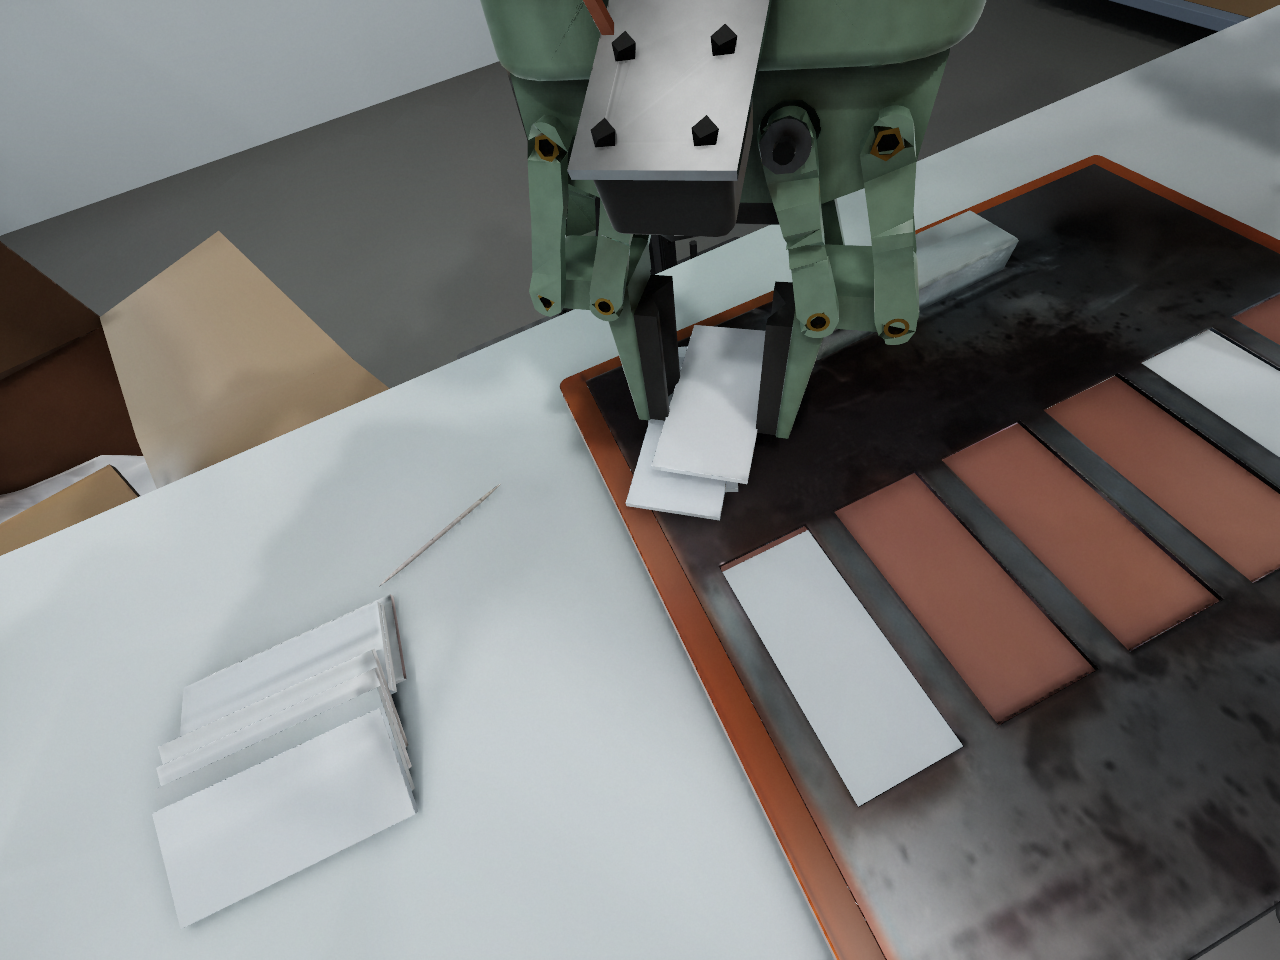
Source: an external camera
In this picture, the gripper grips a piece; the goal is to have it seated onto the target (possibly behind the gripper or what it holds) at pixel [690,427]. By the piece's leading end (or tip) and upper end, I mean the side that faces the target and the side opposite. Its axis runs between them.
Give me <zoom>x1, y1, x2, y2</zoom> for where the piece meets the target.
<zoom>530, 200, 920, 590</zoom>
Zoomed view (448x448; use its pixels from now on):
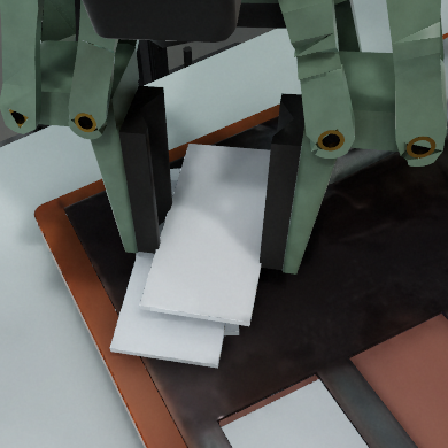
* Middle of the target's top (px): [184, 261]
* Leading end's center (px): [215, 227]
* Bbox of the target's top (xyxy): [108, 178, 251, 365]
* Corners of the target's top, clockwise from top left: [157, 178], [251, 185], [218, 365], [108, 348]
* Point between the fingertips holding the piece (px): [213, 236]
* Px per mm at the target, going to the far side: 2.3
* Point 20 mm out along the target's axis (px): [181, 223]
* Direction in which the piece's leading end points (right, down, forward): [0.13, 0.52, 0.84]
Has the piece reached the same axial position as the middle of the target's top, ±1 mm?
No
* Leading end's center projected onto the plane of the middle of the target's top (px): [215, 237]
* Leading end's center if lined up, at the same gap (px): [184, 251]
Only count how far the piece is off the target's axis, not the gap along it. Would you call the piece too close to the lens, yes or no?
No
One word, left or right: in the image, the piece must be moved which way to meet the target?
left
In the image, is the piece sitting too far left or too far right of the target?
Right
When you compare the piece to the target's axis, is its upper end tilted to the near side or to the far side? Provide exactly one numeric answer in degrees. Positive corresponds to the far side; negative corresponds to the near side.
1
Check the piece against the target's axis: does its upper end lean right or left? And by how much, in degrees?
0 degrees
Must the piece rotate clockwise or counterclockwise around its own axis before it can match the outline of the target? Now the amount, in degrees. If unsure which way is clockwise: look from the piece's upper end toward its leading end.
1 degree counterclockwise
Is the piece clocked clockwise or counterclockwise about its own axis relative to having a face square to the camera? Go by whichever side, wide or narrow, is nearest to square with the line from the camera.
Clockwise
